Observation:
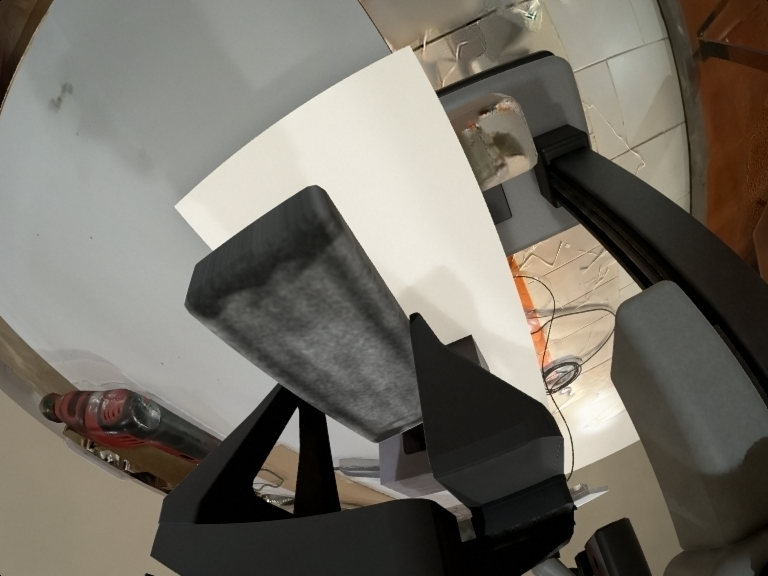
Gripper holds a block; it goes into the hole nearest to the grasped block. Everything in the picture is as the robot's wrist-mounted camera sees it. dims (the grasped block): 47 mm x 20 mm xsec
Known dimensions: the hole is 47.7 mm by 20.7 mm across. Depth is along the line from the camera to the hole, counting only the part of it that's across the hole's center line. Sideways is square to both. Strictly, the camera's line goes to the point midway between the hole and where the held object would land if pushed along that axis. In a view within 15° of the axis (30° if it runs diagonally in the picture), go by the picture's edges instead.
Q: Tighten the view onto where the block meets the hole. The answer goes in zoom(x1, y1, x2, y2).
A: zoom(160, 150, 530, 520)
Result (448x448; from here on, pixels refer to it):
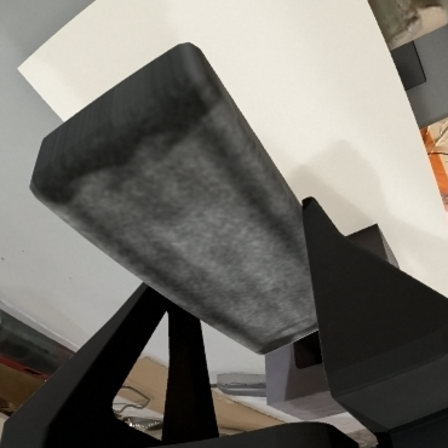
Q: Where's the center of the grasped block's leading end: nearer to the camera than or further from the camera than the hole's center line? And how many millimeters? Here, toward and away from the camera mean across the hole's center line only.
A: nearer, 0.7 mm
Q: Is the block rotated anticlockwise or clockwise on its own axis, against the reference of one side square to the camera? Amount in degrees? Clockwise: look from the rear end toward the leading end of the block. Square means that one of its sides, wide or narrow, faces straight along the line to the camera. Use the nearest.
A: clockwise, 22°
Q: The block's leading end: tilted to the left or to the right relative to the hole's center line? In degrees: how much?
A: 0°
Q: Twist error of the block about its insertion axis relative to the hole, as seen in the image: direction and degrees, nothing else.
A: counterclockwise 12°
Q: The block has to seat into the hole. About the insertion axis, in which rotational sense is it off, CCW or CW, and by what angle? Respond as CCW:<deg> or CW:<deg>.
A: CCW:12
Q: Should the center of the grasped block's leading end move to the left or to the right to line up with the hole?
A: right
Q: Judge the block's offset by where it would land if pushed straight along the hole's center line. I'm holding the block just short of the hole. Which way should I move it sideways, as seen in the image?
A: Right.
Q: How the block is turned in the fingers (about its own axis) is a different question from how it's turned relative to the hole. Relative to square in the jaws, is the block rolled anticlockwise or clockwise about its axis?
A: anticlockwise
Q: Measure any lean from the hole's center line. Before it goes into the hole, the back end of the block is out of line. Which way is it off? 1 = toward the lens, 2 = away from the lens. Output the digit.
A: 1
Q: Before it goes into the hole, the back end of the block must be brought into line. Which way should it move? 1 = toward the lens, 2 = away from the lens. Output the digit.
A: 2
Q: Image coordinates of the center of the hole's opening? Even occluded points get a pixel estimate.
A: (338, 338)
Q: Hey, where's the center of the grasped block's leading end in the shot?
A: (303, 315)
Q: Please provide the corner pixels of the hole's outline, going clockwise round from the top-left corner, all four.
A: (292, 333), (380, 304), (389, 341), (295, 370)
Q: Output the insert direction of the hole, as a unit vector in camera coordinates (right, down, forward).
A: [0.49, 0.66, 0.56]
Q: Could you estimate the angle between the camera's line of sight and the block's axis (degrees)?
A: 29°
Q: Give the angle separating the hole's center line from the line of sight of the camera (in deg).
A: 31°
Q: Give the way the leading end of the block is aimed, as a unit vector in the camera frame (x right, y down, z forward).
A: [0.41, 0.62, 0.66]
